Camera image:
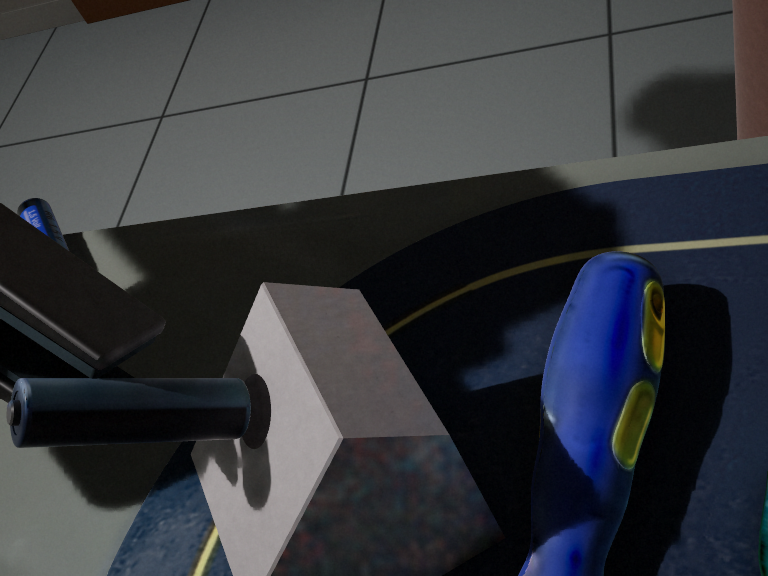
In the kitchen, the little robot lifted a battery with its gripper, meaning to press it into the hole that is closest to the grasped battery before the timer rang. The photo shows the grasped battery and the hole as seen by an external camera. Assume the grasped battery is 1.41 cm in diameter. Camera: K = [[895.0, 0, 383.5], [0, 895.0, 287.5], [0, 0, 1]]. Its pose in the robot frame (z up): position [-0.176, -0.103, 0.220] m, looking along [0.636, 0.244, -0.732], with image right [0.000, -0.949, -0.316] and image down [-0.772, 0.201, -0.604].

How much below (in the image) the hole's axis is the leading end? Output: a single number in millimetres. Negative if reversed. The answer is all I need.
-0.7
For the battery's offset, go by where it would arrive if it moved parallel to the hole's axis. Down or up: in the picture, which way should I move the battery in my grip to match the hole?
down
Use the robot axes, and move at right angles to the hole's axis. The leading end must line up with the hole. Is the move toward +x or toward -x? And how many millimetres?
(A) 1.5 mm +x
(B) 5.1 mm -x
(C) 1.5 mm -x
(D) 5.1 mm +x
C
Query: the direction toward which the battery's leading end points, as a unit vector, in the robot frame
[0.31, -0.63, -0.71]
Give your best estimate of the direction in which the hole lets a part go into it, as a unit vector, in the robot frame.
[0.31, -0.63, -0.71]
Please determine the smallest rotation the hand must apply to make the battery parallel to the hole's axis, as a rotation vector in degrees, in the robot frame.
[0, 0, 0]
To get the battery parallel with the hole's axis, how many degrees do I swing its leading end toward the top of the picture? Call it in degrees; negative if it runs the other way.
-1
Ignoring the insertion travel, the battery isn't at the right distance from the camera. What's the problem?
It's too far from the camera.
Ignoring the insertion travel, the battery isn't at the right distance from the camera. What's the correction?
Bring it closer to the camera.
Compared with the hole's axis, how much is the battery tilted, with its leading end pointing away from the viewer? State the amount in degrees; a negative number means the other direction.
0
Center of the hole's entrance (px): (253, 411)
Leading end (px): (239, 408)
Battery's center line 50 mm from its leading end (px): (11, 412)
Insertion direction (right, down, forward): [0.83, 0.07, 0.56]
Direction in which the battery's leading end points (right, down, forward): [0.82, 0.06, 0.56]
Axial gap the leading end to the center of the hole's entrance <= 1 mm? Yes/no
No
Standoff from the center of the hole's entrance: 2.8 mm
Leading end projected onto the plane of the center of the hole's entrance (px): (250, 408)
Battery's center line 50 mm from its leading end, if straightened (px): (11, 410)
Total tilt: 1 deg
